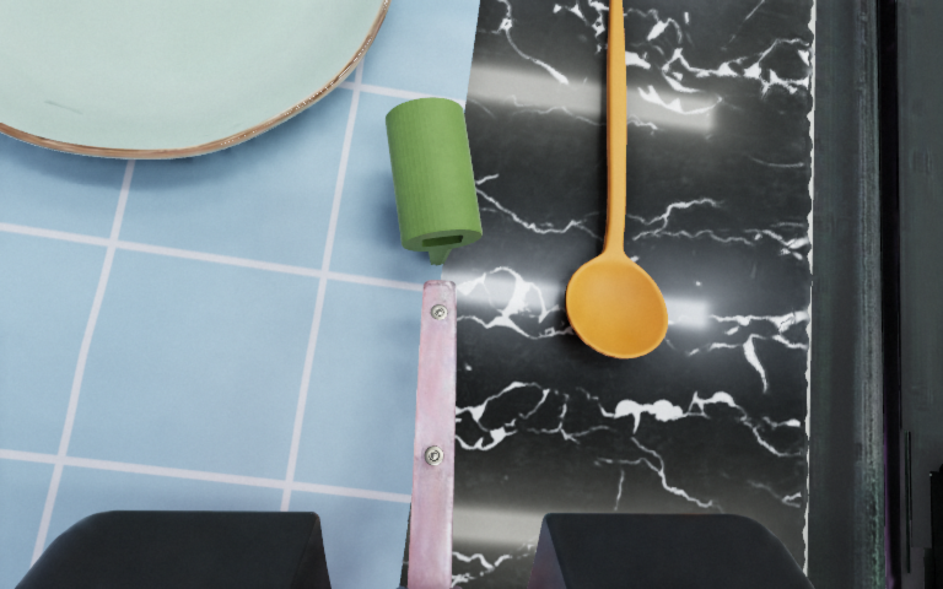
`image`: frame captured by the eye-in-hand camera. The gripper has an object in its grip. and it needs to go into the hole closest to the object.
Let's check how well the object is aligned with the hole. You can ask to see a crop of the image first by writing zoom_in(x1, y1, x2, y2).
zoom_in(330, 190, 550, 410)
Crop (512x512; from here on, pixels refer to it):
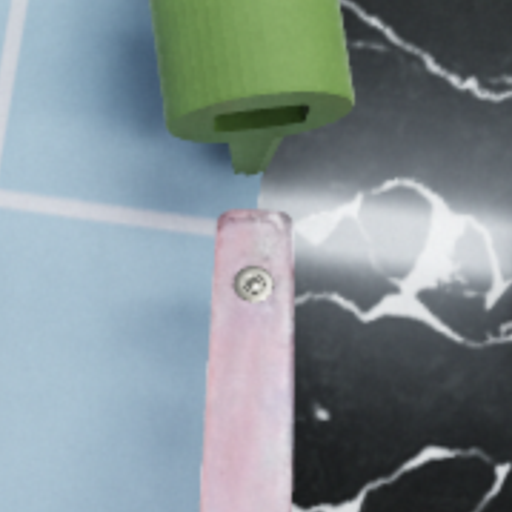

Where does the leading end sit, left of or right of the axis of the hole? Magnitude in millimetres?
left, 2.9 mm

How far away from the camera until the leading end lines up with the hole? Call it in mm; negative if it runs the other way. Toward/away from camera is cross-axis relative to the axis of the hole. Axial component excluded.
0.4

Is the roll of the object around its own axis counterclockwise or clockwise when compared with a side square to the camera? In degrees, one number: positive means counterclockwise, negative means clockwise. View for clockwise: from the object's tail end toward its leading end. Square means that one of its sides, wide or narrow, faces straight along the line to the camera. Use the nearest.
0.2

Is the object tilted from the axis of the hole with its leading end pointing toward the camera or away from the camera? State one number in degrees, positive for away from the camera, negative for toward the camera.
19.6

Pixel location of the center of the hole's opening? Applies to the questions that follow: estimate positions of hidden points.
[261, 118]

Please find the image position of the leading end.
[255, 221]

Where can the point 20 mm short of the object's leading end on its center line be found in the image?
[251, 347]

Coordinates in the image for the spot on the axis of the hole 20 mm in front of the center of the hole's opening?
[280, 251]

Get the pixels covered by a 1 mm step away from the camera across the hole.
1.6

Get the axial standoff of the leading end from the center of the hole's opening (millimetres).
15.1 mm

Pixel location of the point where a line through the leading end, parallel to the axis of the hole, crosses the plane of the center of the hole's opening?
[241, 120]
